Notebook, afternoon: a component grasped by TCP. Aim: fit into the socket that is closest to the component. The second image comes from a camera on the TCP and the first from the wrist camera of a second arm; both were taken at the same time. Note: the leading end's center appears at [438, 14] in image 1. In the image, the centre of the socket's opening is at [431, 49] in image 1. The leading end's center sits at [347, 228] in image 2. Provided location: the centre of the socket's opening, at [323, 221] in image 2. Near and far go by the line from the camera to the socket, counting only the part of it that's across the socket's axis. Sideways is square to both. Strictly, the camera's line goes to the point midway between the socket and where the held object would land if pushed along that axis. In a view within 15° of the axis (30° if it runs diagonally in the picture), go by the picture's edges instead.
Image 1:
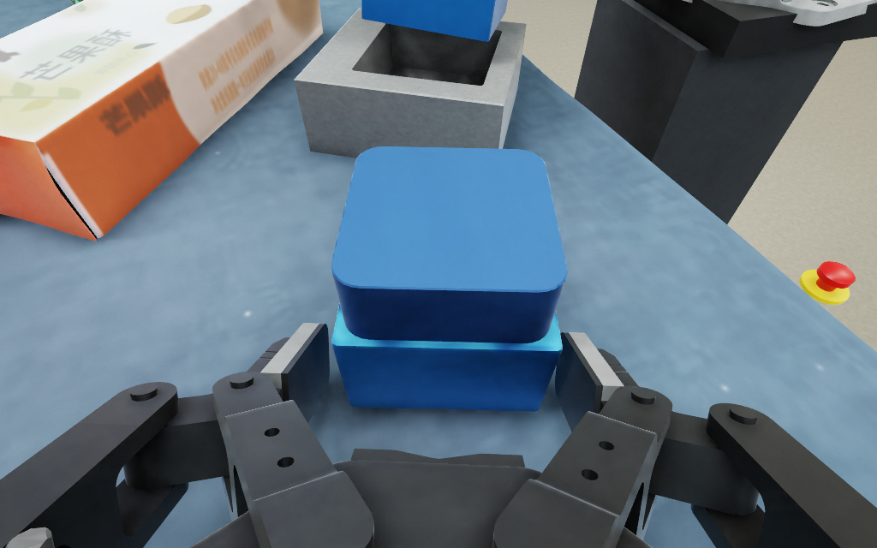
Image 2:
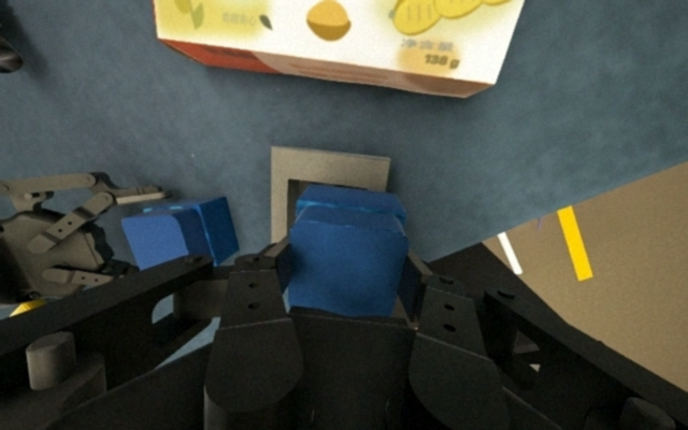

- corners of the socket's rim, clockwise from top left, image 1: [389, 19], [502, 30], [482, 86], [350, 70]
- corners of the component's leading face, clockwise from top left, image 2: [308, 183], [396, 193], [381, 267], [304, 258]
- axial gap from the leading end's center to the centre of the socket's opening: 9.1 mm
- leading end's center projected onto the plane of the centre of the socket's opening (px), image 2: [349, 224]
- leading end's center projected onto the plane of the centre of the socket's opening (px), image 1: [438, 32]
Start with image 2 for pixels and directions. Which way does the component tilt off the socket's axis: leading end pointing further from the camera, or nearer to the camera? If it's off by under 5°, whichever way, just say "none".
none
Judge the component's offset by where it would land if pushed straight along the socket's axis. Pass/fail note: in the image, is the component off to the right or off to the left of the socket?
Off to the right
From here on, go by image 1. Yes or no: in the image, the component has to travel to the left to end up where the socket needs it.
Yes
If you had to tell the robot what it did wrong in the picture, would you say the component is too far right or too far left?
I'd say it's too far right.
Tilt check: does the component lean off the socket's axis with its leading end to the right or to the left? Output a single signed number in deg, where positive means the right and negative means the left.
-5.5
